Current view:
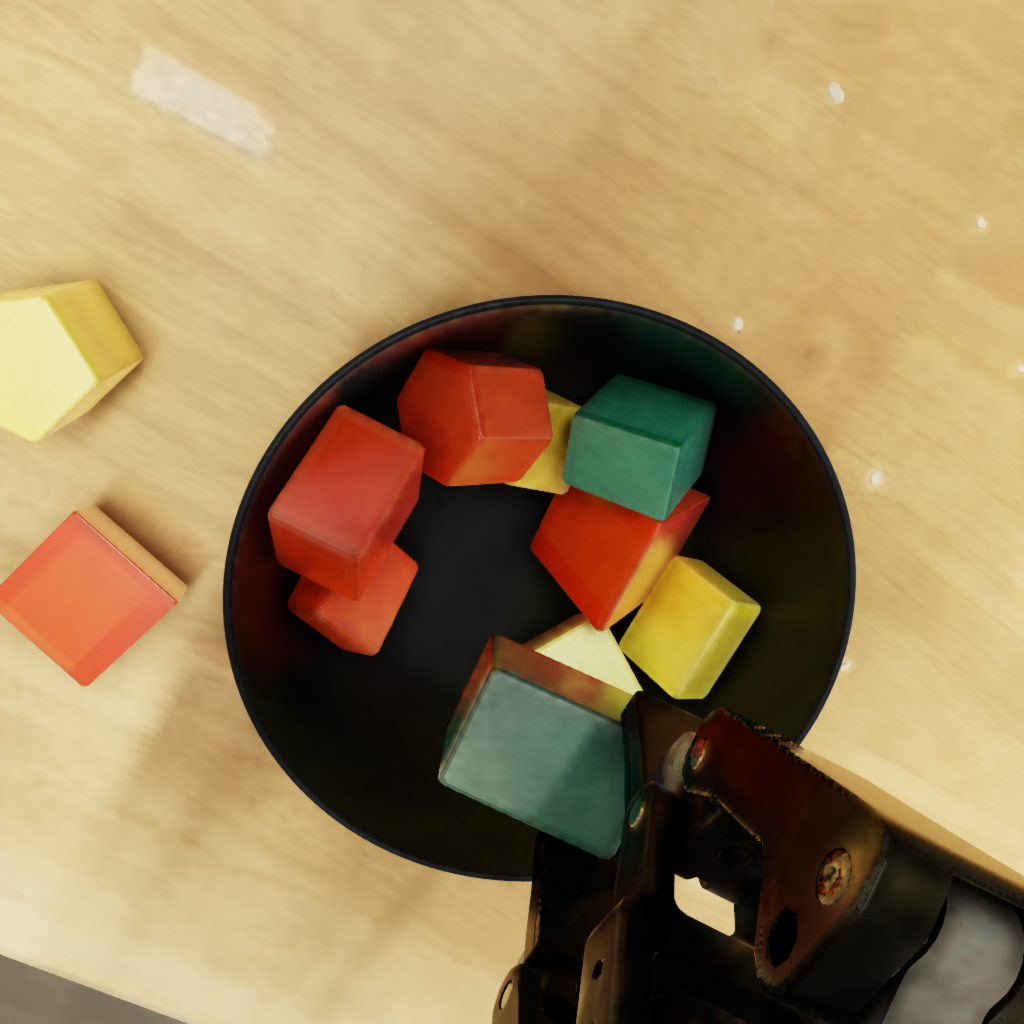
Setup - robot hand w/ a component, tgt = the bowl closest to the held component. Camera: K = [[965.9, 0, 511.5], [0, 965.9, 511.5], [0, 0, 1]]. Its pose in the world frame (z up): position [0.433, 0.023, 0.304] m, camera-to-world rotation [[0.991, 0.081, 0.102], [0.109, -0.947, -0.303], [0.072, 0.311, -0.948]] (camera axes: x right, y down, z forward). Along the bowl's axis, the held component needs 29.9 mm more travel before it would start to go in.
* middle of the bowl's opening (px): (546, 619)
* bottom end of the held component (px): (544, 713)
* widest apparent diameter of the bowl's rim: 622 px
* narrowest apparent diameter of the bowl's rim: 566 px
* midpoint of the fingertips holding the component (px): (627, 782)
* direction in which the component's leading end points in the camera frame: [0.00, -0.09, 1.00]
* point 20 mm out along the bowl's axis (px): (554, 652)
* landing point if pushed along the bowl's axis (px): (533, 657)
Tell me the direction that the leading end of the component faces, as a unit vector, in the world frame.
[0.09, -0.22, -0.97]
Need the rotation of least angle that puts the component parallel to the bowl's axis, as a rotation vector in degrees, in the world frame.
[13, 5, 0]
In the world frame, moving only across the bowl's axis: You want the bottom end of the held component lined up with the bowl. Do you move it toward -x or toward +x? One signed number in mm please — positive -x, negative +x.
-2.2
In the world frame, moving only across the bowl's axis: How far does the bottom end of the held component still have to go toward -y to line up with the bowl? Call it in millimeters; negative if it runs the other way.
-11.8
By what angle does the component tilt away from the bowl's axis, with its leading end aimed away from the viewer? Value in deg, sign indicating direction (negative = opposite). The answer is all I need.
14
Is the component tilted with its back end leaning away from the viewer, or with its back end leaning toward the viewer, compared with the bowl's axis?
toward
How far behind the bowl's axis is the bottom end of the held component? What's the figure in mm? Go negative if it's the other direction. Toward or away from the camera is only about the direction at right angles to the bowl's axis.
10.5
